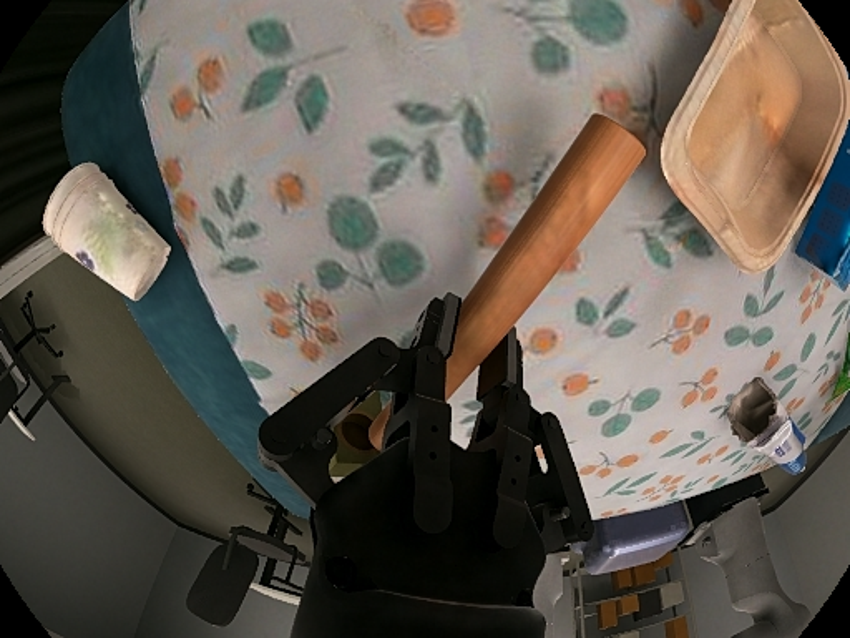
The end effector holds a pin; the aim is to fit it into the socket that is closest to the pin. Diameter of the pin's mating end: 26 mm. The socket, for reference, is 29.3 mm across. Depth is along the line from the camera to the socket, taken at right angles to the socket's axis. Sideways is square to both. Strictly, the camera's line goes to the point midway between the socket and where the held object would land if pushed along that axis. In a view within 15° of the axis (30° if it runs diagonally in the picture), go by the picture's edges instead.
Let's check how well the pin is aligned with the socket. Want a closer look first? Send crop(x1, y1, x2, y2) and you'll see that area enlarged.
crop(300, 370, 470, 540)
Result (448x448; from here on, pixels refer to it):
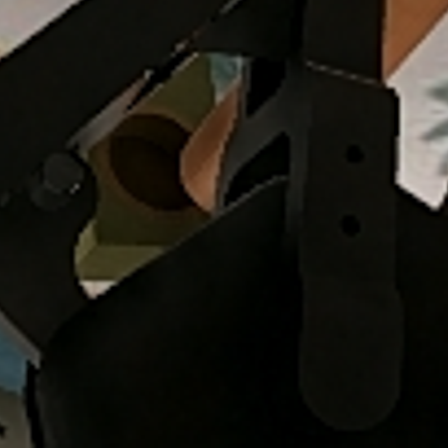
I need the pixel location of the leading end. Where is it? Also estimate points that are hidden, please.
(223,177)
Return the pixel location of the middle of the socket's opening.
(159,160)
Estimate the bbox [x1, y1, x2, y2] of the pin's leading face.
[178, 135, 268, 221]
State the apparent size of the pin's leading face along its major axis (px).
99 px
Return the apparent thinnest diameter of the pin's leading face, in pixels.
76 px
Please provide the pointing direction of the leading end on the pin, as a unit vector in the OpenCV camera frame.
[-0.46, 0.70, 0.55]
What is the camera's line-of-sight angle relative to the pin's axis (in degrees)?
37°
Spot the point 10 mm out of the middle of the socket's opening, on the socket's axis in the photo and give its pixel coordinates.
(175,143)
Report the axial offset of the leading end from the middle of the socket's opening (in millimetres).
9.4 mm
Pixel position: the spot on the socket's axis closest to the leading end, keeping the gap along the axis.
(174,144)
